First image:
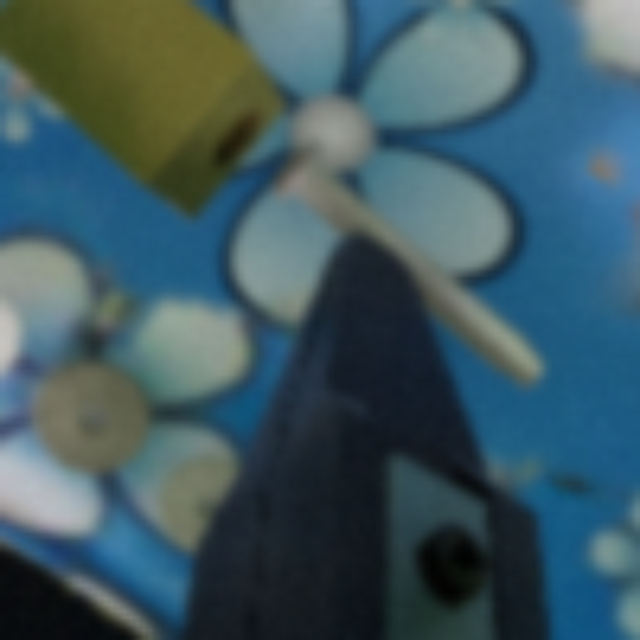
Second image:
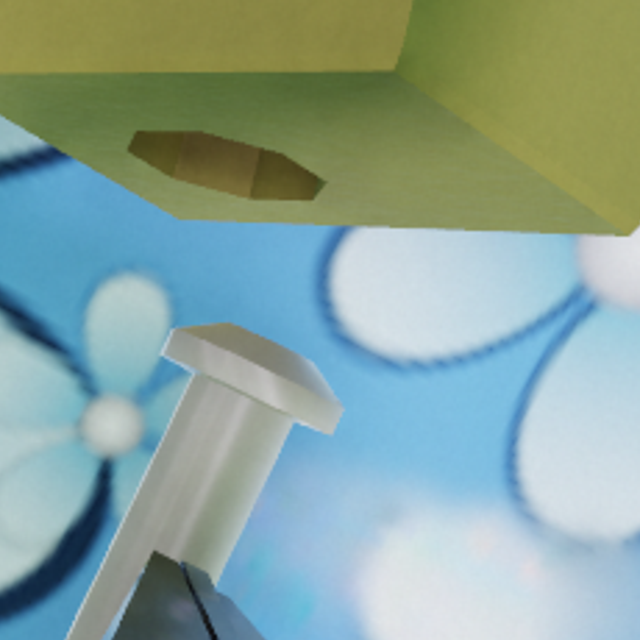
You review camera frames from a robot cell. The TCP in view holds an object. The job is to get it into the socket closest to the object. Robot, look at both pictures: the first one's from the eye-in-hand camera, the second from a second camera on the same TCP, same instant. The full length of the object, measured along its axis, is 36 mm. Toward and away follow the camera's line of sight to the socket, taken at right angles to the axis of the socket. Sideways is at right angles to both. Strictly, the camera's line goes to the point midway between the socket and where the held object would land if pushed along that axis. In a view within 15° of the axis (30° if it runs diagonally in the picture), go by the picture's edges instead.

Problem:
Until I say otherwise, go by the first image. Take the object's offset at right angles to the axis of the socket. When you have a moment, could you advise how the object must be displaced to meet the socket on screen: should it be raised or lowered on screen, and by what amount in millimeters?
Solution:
Lowered, 1.7 mm
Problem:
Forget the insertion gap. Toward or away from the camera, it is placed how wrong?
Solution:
Too much toward the camera
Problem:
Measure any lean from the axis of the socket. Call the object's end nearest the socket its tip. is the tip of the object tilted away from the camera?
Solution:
no
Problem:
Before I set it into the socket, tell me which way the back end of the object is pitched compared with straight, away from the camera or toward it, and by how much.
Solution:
Away from the camera by 16°
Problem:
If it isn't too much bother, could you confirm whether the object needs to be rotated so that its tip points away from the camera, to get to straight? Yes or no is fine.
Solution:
Yes
